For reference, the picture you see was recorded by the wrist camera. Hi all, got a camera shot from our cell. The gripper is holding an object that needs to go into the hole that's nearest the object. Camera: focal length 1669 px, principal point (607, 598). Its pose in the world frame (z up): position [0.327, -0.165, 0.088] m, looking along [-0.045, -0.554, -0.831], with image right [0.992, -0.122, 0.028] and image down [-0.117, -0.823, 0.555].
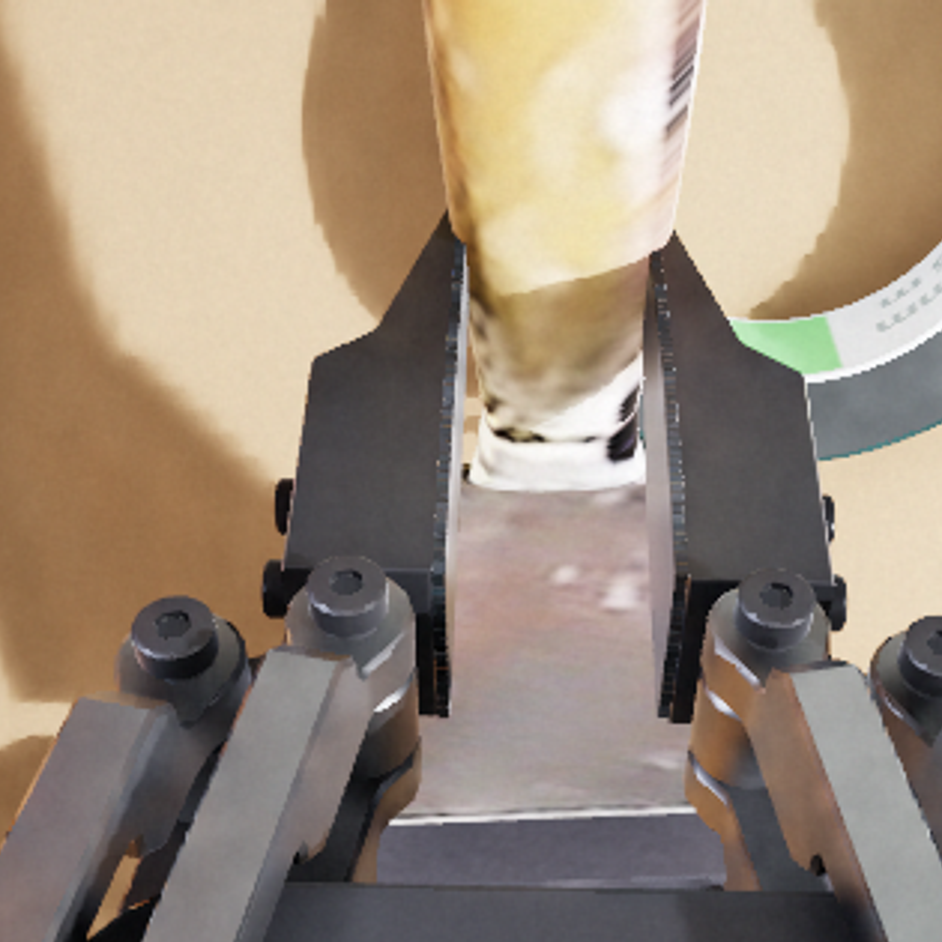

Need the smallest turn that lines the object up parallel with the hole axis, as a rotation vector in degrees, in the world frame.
[-1, 0, -1]

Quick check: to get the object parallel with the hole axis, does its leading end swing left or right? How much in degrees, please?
Left, 1 degree

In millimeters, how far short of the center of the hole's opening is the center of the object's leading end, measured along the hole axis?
17.6 mm

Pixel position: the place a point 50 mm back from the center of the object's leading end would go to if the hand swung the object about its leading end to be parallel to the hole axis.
(555, 604)

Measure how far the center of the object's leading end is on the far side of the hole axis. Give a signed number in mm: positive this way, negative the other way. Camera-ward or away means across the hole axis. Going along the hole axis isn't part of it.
2.4

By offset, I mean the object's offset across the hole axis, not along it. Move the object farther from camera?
No

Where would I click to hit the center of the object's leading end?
(551, 817)

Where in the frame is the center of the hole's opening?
(570, 891)

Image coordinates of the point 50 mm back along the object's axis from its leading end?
(550, 609)

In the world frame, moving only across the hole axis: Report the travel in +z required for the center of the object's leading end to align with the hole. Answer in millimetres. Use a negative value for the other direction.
2.4

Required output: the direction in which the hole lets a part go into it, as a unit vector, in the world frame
[-0.15, -0.96, -0.24]

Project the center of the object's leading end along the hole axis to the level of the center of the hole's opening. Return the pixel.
(549, 878)

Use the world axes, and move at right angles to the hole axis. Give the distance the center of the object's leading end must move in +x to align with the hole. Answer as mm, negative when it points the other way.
3.3

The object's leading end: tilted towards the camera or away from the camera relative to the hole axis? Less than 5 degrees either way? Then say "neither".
neither

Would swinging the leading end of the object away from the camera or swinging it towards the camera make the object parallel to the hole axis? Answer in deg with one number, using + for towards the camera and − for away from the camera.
1

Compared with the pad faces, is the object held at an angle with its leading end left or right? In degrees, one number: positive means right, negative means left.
2
